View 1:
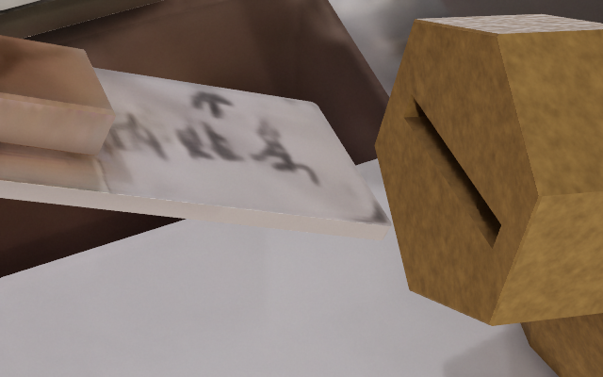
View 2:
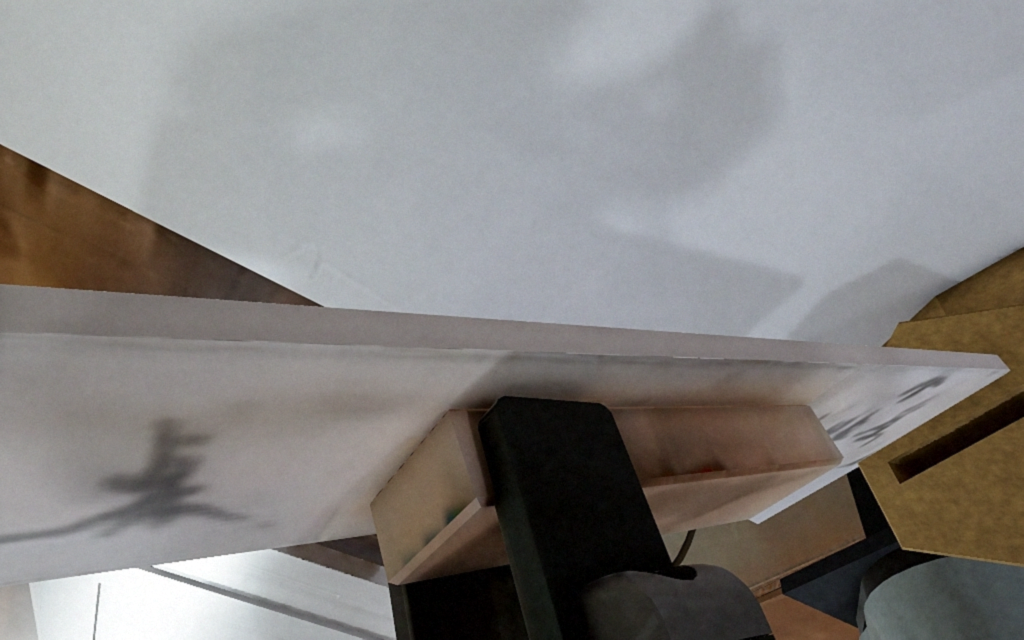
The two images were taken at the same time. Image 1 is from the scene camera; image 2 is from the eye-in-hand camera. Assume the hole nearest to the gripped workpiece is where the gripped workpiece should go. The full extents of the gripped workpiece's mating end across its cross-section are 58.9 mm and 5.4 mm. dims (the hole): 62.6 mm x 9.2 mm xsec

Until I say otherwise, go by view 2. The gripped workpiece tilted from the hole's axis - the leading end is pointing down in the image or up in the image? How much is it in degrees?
up, 8 deg
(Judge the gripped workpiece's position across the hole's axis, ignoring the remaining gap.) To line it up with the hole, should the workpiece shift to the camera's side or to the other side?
the other side
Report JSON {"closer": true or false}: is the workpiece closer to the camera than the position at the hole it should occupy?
{"closer": true}
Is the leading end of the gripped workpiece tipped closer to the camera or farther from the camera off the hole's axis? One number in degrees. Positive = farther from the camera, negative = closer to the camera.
+10
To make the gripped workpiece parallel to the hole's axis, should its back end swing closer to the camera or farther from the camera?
farther
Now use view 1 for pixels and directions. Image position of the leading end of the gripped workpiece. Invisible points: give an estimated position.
(350, 169)
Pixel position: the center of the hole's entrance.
(450, 168)
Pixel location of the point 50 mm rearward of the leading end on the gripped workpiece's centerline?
(202, 148)
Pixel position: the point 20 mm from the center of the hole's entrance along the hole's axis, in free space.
(391, 173)
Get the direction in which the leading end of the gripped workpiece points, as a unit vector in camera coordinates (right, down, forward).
[0.83, 0.11, 0.54]
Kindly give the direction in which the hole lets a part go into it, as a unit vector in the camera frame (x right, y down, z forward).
[0.90, -0.07, 0.43]
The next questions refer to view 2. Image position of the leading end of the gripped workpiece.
(919, 415)
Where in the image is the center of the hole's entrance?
(969, 430)
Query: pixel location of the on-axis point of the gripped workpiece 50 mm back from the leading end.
(840, 419)
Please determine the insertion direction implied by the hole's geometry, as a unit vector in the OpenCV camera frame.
[0.86, 0.22, 0.46]
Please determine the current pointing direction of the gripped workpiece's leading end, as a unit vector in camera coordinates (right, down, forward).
[0.80, 0.06, 0.60]
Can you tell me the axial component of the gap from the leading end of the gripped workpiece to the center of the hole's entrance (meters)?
0.0332 m
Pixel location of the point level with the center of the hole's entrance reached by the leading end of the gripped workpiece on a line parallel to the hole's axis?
(976, 430)
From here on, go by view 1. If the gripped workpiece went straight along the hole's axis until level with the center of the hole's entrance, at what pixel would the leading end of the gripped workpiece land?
(449, 162)
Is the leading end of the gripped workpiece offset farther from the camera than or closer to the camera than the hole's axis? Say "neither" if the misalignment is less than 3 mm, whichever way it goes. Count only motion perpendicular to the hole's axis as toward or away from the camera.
neither
